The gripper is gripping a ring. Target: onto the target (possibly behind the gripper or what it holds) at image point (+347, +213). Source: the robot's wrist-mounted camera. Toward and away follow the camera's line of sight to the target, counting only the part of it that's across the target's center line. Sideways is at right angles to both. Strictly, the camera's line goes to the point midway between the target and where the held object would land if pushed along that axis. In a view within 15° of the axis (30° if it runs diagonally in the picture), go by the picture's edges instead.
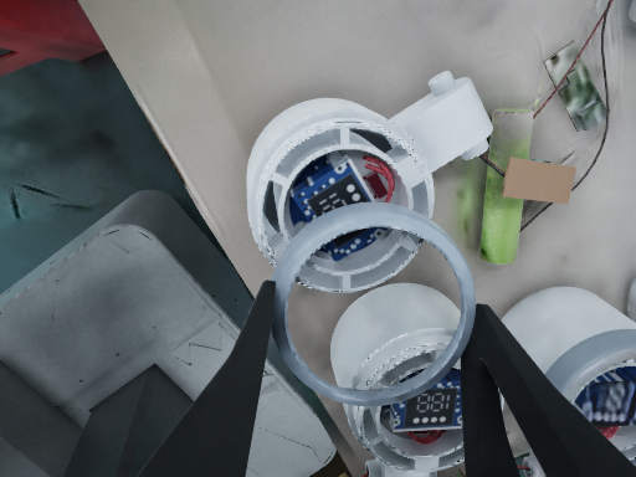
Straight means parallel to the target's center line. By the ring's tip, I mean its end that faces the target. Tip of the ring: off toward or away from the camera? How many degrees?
Away, 8°
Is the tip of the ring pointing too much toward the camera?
No
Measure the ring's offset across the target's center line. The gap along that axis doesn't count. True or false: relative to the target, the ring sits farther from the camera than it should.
True
